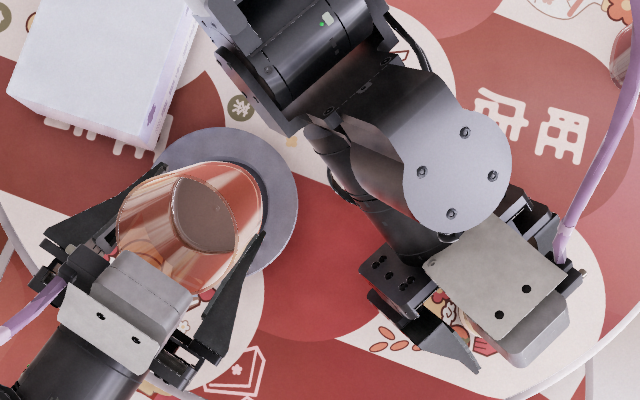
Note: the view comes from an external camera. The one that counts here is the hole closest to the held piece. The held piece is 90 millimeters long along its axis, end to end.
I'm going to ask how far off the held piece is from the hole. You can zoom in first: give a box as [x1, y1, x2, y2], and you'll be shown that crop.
[110, 100, 320, 310]
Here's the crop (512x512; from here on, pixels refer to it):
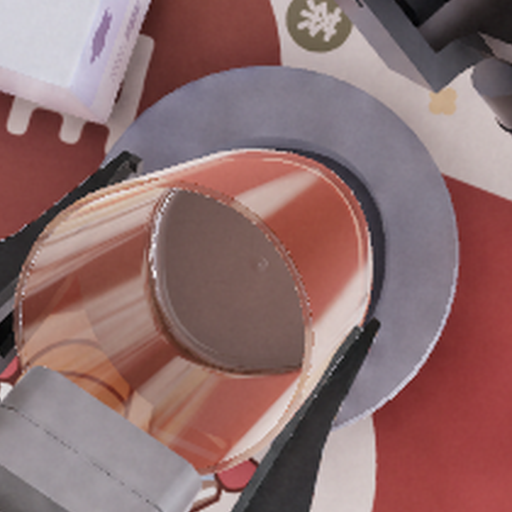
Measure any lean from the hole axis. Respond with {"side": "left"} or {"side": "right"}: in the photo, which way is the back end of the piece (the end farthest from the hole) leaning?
{"side": "left"}
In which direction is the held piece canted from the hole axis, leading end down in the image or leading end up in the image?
Up
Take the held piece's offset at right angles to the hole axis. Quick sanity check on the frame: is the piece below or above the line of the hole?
Below
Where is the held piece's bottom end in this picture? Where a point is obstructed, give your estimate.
(260, 262)
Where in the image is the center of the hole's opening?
(269, 252)
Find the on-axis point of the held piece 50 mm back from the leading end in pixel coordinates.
(210, 297)
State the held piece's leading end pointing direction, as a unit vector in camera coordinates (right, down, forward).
[0.10, -0.16, 0.98]
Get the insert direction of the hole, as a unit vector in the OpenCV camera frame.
[-0.07, 0.10, 0.99]
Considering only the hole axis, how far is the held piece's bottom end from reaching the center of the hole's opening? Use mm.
Hard to tell when looking along the axis: roughly 0 to 42 mm. A look from the side would help.
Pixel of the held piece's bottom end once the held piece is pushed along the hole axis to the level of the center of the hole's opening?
(264, 266)
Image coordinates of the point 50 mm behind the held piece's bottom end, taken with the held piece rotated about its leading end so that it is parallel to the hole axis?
(244, 245)
